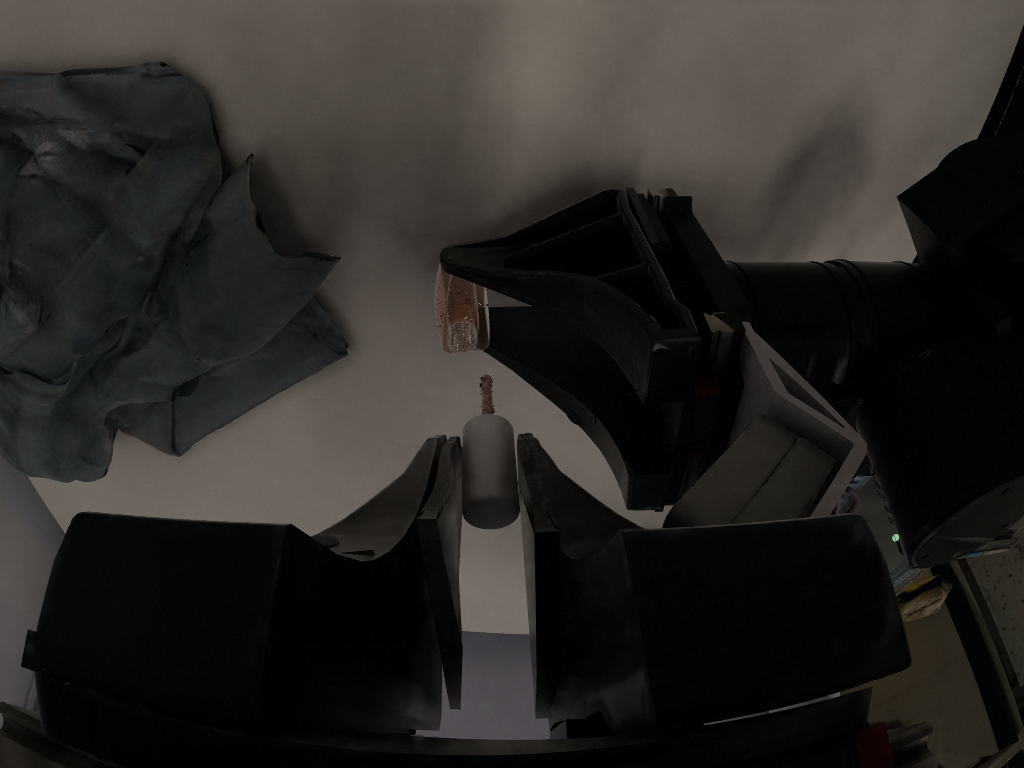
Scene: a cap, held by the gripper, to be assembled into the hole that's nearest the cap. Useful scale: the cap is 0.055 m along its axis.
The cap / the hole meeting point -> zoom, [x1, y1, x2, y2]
[410, 290, 590, 470]
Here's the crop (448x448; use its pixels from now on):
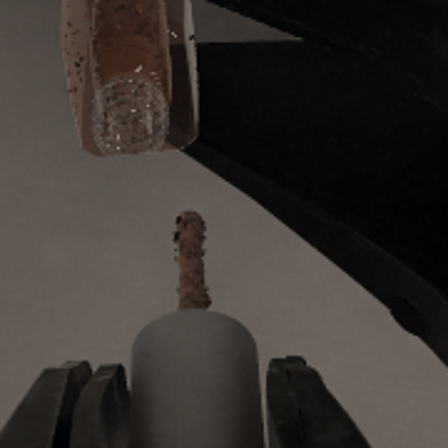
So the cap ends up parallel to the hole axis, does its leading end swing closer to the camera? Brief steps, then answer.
If it were straight, the cap would be seen about 41° from end-on
It's seen about 40° from end-on
Its back end leans 41 - 40 = 1° closer to the camera, so its leading end points farther from the camera
=> Yes
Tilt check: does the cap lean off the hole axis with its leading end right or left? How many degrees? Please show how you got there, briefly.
Leading end at [188, 219]
30 mm back along its center line: [194, 387]
If it were straight, that would be at [190, 392]
The difference has a component of 3.8 px right
At about 8.79 px/mm, that's 3.8 / 8.79 = 0.4 mm
Its back end leans asin(0.4 / 30) = 1° that way, so its leading end points left
=> Left, 1°
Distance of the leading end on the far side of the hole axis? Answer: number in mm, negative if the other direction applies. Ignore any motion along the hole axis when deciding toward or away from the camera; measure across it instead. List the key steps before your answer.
Leading end at [188, 219], hole at [129, 136]
Gap along the axis ≈ 28.2 mm
Pushed straight in, it lands at [188, 93]
Its miss has a component of 44.4 px closer to the camera
Scale that way ≈ 5.38 px/mm
Offset = 44.4 / 5.38 = 8.3 mm
=> -8.3
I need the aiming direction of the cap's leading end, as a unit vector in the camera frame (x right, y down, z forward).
[-0.06, -0.64, 0.76]
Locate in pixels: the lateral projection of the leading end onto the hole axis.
[123, 264]
